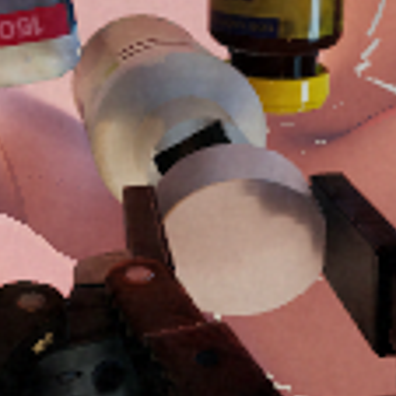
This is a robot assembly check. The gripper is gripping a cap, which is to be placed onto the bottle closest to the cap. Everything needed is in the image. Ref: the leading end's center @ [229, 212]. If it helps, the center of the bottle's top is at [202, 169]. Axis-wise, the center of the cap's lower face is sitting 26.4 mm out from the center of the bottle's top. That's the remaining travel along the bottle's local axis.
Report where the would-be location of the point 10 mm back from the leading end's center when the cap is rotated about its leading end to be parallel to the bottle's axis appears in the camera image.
[243, 233]
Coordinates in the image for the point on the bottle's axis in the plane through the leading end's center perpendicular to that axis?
[233, 213]
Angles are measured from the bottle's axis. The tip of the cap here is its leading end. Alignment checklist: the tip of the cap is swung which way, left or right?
right
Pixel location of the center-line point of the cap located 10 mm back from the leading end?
[238, 241]
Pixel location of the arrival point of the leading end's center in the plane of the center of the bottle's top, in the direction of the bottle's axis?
[198, 169]
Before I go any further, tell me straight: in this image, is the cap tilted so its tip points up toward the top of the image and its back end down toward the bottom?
Yes
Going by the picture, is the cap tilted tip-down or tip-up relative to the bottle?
tip-up
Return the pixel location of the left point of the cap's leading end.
[147, 210]
